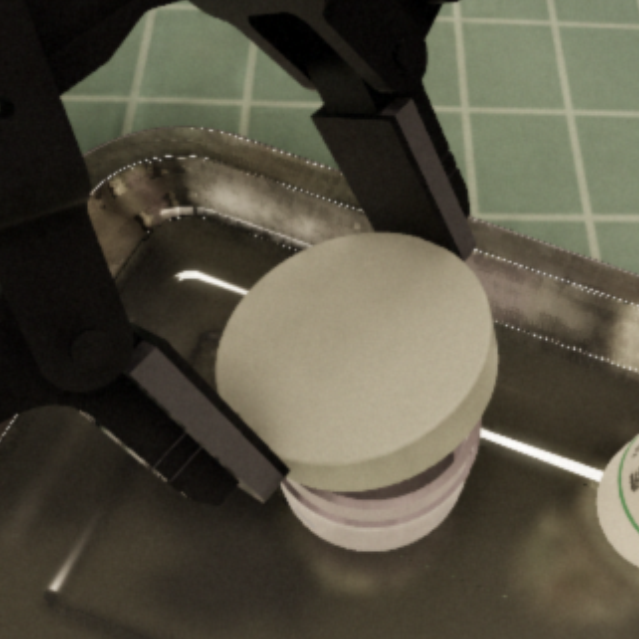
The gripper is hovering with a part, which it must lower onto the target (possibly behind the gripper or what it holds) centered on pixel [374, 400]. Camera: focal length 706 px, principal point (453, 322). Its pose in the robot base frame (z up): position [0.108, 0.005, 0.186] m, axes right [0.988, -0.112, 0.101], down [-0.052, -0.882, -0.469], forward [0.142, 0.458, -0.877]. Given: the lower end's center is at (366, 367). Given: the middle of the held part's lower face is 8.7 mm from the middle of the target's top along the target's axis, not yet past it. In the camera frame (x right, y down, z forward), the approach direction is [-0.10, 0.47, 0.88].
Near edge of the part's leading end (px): (360, 491)
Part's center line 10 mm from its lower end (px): (353, 338)
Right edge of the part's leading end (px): (497, 347)
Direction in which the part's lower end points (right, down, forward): [0.15, 0.59, 0.79]
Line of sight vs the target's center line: 22°
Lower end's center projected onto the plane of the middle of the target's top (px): (366, 384)
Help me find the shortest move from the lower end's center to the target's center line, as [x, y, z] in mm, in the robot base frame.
[1.5, -3.7, 0.0]
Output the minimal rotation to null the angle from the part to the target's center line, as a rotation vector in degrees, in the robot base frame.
[10, 13, 0]
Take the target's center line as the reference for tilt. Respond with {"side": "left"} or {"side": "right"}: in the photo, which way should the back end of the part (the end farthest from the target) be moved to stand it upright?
{"side": "right"}
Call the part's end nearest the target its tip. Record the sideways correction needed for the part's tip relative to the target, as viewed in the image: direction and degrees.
Left, 14°
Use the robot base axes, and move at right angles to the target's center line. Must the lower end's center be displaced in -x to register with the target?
No
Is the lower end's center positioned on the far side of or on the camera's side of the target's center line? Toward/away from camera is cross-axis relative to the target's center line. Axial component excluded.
Far side
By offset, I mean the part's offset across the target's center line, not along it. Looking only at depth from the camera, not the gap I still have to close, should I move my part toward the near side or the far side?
Toward the near side.
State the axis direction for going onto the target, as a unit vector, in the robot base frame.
[0.00, 0.00, -1.00]
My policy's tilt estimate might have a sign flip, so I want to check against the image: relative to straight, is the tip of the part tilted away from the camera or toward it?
The tip is tilted toward the camera.
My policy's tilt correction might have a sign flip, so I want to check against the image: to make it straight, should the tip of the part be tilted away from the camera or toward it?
The tip should be tilted away from the camera.
